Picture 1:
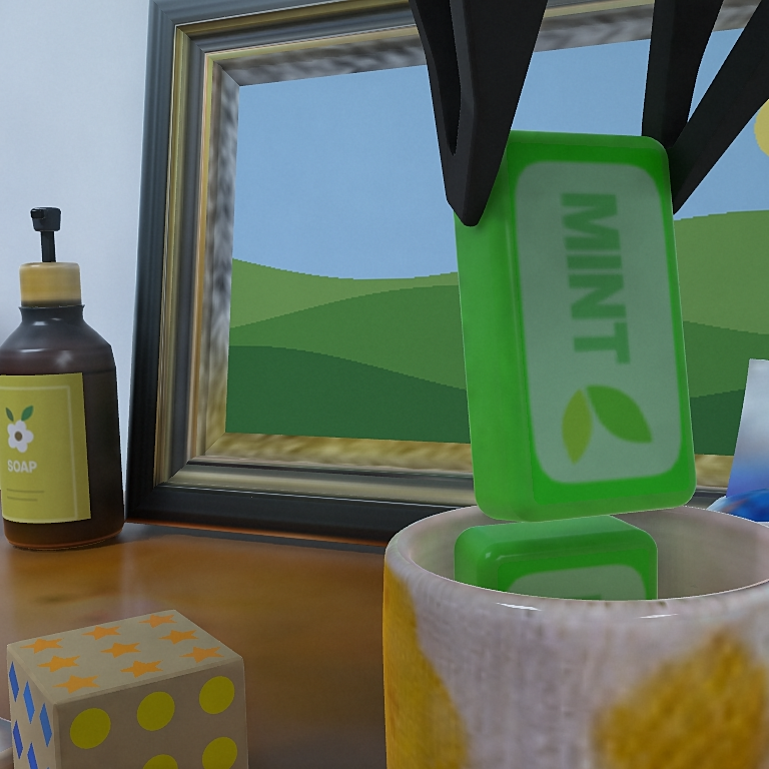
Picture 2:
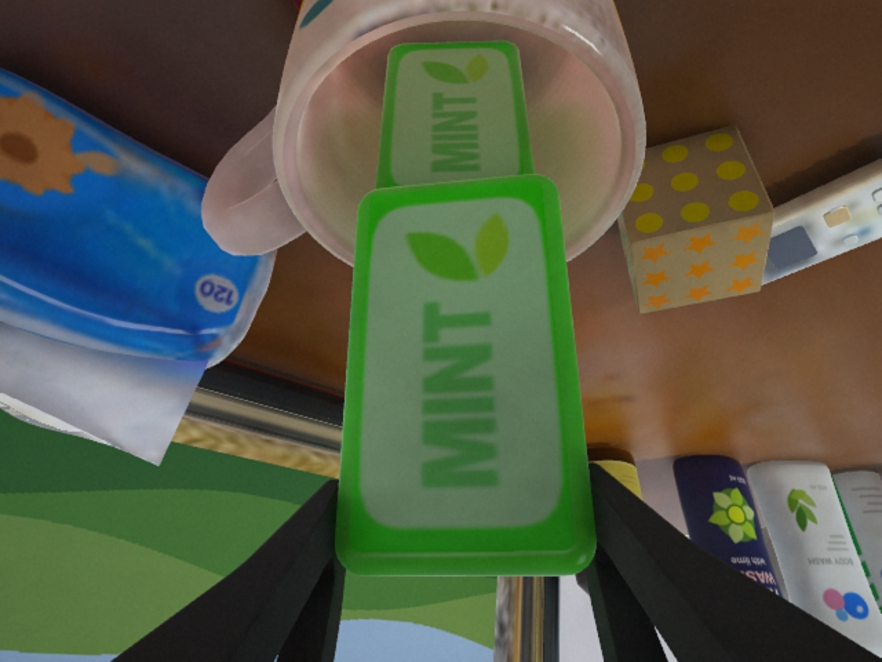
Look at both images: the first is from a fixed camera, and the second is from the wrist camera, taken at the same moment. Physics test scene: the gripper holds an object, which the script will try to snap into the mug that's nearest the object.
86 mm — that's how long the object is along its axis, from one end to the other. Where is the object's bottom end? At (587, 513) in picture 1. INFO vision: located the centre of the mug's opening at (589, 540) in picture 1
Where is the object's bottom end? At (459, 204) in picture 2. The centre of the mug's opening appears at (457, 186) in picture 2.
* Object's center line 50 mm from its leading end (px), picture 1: (569, 296)
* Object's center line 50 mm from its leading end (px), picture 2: (463, 394)
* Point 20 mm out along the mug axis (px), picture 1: (588, 454)
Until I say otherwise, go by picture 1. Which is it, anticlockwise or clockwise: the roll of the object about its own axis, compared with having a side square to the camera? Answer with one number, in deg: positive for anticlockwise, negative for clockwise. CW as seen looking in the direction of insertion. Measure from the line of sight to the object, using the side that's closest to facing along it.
31.6
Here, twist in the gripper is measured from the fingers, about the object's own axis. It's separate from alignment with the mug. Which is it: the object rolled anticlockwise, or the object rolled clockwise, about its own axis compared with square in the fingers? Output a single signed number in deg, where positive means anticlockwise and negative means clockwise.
6.3
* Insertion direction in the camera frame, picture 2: [0.00, -0.84, 0.55]
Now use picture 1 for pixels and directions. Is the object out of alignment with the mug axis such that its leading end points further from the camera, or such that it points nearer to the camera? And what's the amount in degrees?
Nearer, 8.7°
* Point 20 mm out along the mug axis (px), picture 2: (458, 244)
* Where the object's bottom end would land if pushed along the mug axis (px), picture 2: (459, 186)
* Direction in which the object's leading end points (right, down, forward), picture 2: [0.00, -0.92, 0.40]
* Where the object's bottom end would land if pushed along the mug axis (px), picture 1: (587, 540)
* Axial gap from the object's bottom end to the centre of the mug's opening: 6.3 mm
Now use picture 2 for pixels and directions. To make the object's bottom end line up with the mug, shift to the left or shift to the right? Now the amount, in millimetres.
Left, 0.4 mm
